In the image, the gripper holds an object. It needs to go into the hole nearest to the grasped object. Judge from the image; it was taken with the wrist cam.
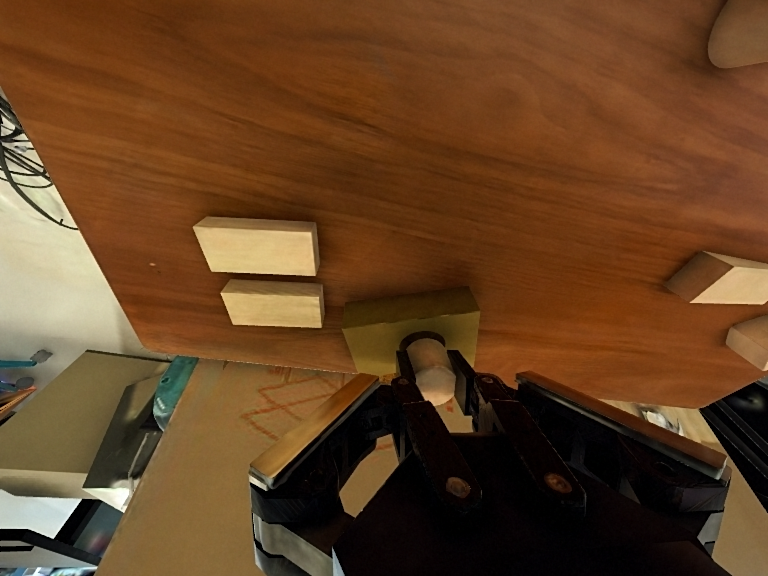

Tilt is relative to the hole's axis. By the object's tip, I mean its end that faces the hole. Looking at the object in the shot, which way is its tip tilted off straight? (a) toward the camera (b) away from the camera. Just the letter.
b
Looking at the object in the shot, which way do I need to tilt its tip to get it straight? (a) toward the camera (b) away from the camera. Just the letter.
a
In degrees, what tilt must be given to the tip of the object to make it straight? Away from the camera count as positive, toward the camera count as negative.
-16°
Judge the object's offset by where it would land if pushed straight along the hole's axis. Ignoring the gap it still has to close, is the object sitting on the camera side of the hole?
No
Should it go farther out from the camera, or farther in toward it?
Farther in toward the camera, 3 mm.
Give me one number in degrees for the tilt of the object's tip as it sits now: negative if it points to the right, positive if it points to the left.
+3°
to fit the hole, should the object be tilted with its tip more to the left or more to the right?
right
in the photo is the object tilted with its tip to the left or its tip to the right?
left
